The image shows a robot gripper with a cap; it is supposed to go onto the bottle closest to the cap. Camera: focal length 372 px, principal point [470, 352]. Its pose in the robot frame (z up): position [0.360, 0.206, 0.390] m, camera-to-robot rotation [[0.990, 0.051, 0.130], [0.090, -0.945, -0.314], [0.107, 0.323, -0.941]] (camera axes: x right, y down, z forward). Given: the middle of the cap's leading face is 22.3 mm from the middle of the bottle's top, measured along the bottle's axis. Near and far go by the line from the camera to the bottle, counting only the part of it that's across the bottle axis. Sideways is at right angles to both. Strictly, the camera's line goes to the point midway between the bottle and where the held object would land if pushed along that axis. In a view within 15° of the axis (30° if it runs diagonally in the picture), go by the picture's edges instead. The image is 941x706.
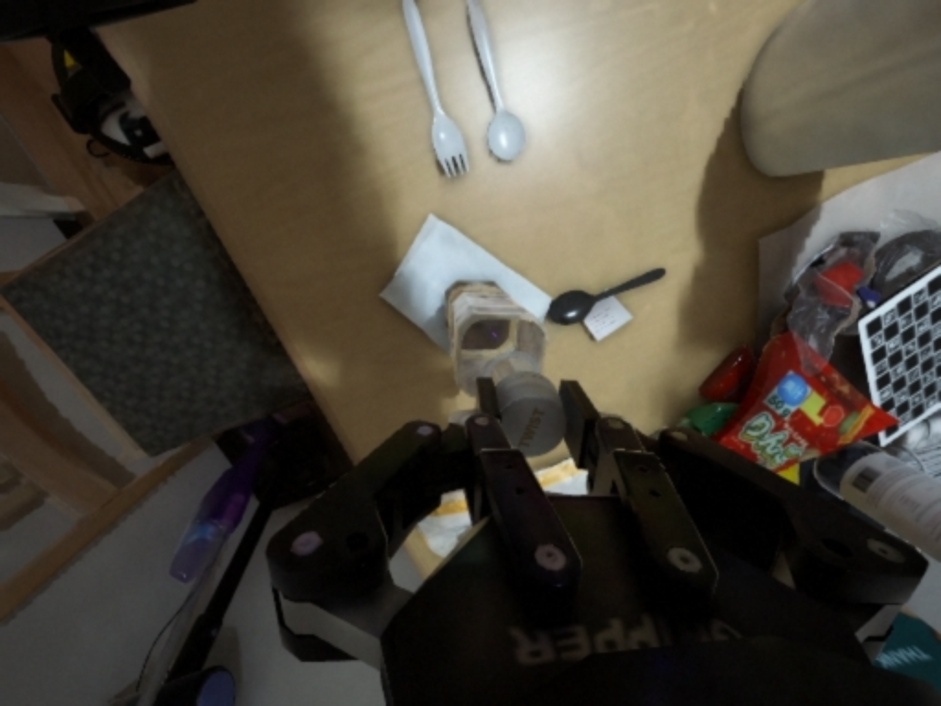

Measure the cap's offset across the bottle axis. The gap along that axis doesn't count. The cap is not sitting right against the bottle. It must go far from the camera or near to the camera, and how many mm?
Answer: Far from the camera, by 6 mm.

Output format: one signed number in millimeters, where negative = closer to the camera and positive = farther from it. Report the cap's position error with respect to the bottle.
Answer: -6

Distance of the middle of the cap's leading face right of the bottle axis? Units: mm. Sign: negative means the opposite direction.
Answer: -1

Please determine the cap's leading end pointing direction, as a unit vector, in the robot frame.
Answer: [0.09, 0.04, -0.99]

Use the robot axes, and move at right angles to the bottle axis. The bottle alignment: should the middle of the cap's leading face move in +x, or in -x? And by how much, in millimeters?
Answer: 4 mm +x

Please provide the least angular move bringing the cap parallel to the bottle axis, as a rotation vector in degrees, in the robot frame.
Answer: [-3, 5, 0]

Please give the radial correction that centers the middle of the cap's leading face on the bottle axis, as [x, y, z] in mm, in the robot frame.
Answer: [4.0, -5.1, 0.0]

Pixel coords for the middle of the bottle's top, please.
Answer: [519, 393]

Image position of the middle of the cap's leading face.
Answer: [524, 403]

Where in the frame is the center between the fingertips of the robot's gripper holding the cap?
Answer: [524, 397]

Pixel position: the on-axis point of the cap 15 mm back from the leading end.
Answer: [529, 420]

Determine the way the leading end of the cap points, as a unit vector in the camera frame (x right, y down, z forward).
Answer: [-0.01, -0.36, 0.93]

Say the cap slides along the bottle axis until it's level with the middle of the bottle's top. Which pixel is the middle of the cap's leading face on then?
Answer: [513, 383]

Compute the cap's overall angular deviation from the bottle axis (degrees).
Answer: 6
